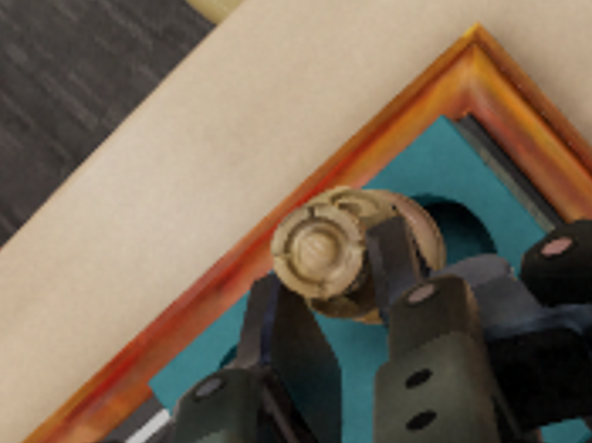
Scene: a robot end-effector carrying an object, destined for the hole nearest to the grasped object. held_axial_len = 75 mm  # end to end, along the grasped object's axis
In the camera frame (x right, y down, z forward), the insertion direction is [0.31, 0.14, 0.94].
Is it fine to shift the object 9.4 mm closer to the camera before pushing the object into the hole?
Not yet. Swing the object's back end 9 deg farther from the camera, pivoting on its leading end. Then make that move, and push it straight in.
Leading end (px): (379, 257)
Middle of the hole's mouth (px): (427, 265)
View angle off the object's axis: 8 deg
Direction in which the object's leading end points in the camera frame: [0.15, 0.12, 0.98]
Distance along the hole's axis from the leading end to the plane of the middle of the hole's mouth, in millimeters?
Can't tell exactly when looking along the axis: probably 0 to 12 mm. A look from the side would help.
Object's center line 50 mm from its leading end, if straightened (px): (299, 244)
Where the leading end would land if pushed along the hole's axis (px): (388, 258)
